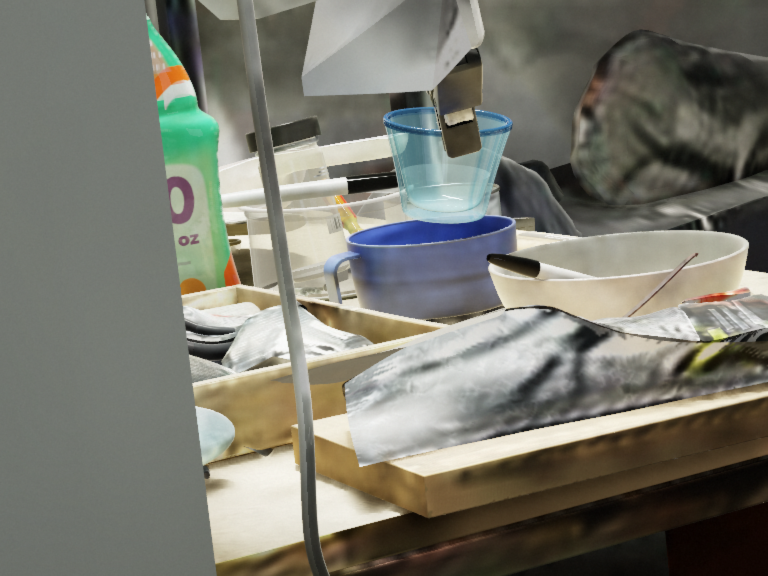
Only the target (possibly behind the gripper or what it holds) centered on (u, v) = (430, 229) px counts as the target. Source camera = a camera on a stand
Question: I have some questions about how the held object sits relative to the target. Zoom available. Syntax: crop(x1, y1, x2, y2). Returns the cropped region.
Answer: crop(270, 20, 580, 330)
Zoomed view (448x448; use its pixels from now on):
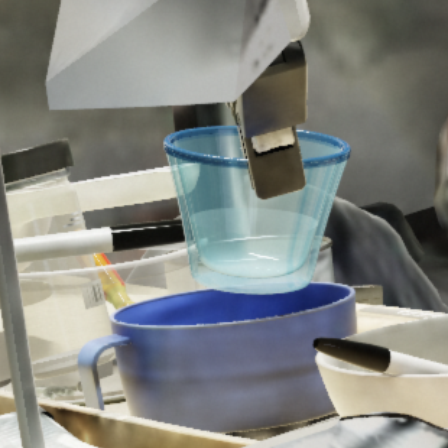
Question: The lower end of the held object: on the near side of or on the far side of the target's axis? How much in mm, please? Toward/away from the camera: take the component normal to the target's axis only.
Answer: Can't tell exactly from this view: somewhere between 5 mm to the far side and 22 mm to the far side. I'd look again from closer, or from another side.
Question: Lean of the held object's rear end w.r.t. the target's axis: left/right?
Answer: right
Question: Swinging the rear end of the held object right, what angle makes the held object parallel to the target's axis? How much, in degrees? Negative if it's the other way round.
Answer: -8
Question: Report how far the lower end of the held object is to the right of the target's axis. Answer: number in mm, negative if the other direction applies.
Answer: 9
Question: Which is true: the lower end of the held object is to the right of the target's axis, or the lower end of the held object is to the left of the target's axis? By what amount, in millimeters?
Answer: 9 mm right
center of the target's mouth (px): (232, 303)
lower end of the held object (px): (251, 282)
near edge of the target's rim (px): (233, 321)
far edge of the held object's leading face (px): (250, 269)
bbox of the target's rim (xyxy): [113, 282, 351, 326]
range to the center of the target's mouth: 154.8 cm
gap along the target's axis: 7 mm
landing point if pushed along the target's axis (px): (252, 297)
